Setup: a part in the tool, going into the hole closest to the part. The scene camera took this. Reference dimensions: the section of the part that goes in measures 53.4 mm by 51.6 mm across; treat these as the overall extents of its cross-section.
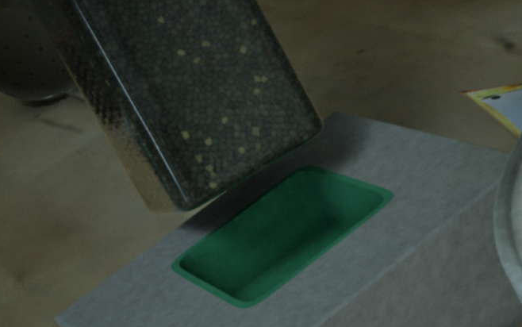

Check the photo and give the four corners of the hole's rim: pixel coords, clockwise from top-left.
[172, 264], [302, 167], [391, 196], [249, 306]
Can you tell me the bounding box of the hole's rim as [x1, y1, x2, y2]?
[172, 167, 391, 306]
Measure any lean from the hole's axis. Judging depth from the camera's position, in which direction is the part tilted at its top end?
Away from the camera's position
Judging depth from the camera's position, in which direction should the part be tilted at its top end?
Toward the camera's position
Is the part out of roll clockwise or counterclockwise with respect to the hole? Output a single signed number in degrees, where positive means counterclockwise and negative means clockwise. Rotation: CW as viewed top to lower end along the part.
-2
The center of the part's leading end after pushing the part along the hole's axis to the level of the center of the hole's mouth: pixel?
[255, 208]
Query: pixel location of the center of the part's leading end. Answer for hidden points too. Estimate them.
[237, 175]
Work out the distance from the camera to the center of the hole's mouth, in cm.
40.6 cm
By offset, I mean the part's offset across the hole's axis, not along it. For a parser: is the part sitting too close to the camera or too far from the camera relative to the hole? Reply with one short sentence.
It is too far from the camera.
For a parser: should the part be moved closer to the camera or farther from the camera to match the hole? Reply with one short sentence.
It should be moved closer to the camera.
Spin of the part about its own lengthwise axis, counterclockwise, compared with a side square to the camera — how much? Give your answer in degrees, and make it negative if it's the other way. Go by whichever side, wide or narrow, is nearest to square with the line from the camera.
15
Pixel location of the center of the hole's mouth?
[277, 231]
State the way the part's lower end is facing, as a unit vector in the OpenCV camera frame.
[0.48, 0.87, 0.11]
